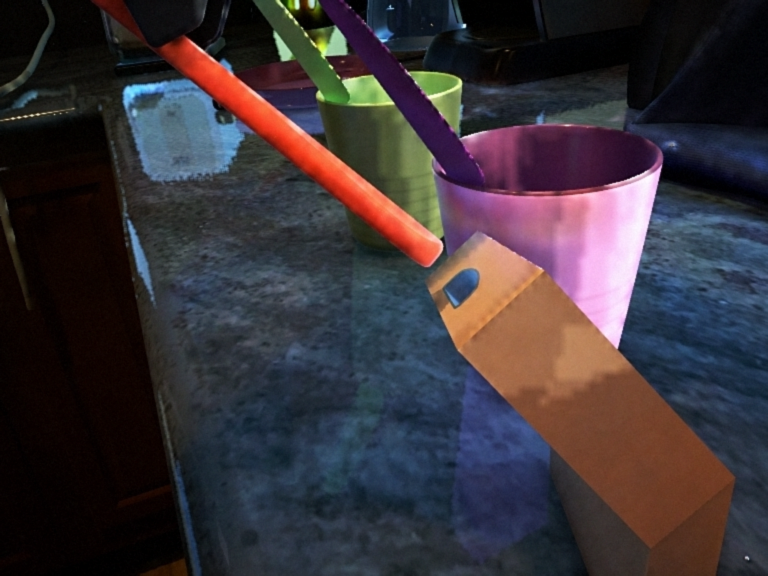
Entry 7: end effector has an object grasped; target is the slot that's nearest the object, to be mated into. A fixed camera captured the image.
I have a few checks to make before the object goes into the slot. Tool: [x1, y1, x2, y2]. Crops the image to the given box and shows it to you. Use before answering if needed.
[110, 0, 540, 430]
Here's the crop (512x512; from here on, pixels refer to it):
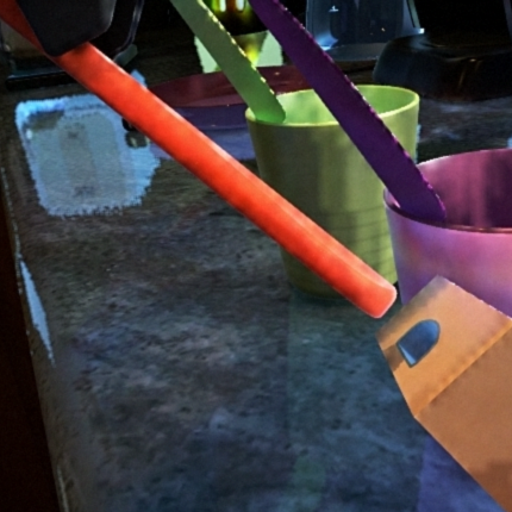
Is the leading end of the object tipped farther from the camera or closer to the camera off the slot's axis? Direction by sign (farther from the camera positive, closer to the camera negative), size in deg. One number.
0
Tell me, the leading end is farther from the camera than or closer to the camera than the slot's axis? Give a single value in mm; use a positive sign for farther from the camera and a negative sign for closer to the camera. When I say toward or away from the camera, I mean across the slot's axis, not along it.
-0.2
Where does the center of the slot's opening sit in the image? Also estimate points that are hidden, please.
(419,338)
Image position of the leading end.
(389,306)
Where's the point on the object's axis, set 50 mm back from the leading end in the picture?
(183,141)
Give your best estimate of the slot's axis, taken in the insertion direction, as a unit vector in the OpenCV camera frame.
[0.69, 0.71, 0.14]
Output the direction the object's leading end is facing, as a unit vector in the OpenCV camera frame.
[0.78, 0.61, 0.12]
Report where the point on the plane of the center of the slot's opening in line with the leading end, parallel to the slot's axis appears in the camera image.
(420,338)
